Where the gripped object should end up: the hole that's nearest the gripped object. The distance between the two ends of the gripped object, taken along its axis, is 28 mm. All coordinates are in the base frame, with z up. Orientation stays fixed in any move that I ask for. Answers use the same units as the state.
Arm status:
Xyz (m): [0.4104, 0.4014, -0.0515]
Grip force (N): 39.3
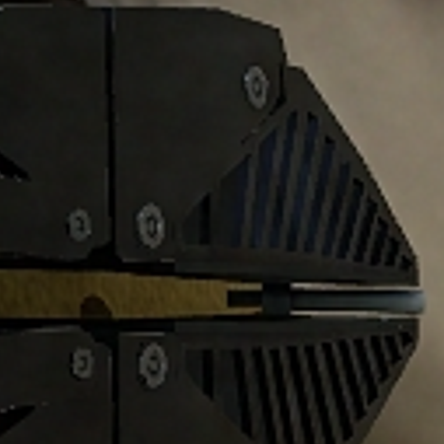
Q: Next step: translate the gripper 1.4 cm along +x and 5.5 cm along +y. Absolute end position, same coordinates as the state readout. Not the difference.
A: [0.4244, 0.4564, -0.0515]
